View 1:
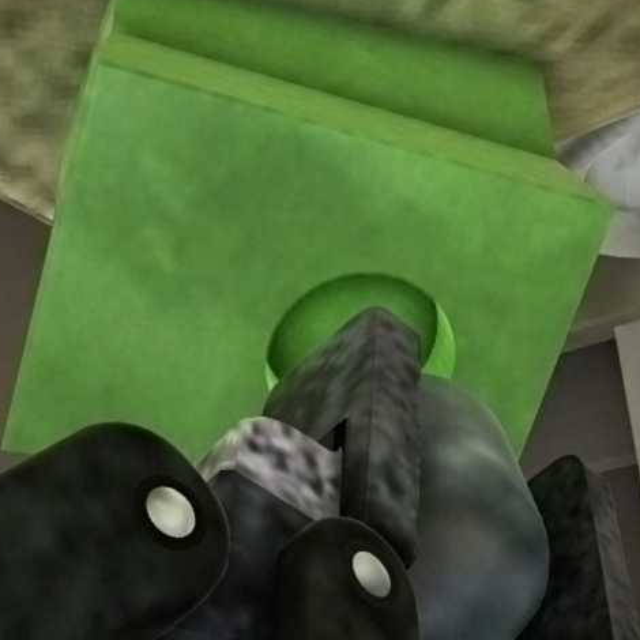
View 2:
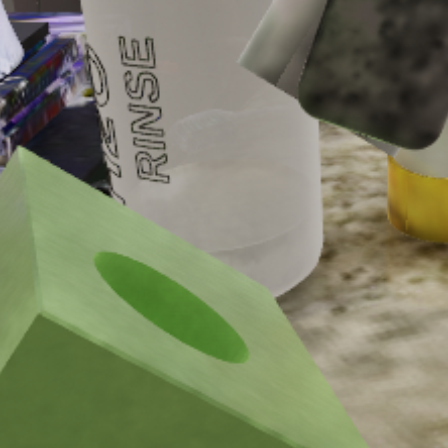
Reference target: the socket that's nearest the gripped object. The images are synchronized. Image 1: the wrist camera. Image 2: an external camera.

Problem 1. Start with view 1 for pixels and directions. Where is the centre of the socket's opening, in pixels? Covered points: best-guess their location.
(361, 361)

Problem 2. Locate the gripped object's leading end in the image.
(396, 476)

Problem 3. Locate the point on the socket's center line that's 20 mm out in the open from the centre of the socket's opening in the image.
(381, 417)

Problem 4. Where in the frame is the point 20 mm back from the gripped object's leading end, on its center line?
(417, 573)

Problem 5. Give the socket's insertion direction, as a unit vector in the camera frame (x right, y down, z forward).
[-0.19, -0.32, 0.93]

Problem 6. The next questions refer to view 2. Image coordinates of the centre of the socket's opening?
(172, 305)

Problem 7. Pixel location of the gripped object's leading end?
(315, 110)

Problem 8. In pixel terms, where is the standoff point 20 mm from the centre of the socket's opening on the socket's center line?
(236, 211)

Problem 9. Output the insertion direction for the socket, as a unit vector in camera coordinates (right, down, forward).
[-0.54, 0.80, 0.28]

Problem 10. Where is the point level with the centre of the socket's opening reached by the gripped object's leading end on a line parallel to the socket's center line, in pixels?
(180, 306)

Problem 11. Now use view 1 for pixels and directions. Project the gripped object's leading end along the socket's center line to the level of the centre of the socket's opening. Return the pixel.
(353, 347)

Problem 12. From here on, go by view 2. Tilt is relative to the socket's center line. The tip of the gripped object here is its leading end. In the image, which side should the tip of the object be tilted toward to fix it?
Left

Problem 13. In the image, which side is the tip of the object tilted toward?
Right

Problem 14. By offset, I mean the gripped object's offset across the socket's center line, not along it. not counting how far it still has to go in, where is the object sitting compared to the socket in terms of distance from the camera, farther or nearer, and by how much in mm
farther, 2.8 mm

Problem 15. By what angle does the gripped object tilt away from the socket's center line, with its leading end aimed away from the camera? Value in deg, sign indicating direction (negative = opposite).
-2

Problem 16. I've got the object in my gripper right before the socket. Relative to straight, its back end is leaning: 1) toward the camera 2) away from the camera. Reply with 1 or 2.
2

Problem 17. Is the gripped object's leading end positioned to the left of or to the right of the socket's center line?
Right
